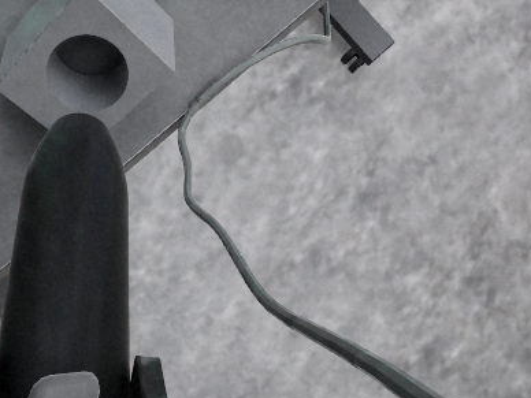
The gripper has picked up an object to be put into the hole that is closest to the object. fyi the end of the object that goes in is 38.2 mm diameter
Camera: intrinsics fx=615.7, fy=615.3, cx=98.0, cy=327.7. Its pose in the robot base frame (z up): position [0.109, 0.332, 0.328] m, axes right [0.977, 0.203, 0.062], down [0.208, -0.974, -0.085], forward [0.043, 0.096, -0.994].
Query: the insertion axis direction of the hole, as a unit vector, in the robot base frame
[-0.09, 0.85, -0.53]
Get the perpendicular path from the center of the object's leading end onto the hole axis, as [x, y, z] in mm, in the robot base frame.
[0.7, -5.5, -8.9]
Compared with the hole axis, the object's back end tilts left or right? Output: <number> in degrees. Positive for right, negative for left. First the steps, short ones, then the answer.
Leading end at [79, 138]
50 mm back along its center line: [72, 226]
If it were straight, that would be at [69, 225]
The difference has a component of 2.6 px right
At about 2.87 px/mm, that's 2.6 / 2.87 = 0.9 mm
Its back end leans asin(0.9 / 50) = 1° that way, so its leading end points left
Final answer: 1
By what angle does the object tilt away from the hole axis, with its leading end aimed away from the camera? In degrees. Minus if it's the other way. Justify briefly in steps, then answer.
If it were straight, the object would be seen about 36° from end-on
It's seen about 36° from end-on
Its back end leans 36 - 36 = 0°
Final answer: 0
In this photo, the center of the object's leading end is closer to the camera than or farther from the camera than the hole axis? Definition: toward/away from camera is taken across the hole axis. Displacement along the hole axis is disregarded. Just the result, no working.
closer
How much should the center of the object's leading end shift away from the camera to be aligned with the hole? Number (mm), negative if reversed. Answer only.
10.5
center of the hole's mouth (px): [87, 75]
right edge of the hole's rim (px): [128, 80]
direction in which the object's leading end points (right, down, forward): [0.03, -0.80, 0.60]
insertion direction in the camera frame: [0.05, -0.80, 0.60]
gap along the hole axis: 63.0 mm
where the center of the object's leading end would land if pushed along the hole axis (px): [88, 54]
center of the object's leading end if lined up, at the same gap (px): [77, 159]
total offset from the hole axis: 10.5 mm
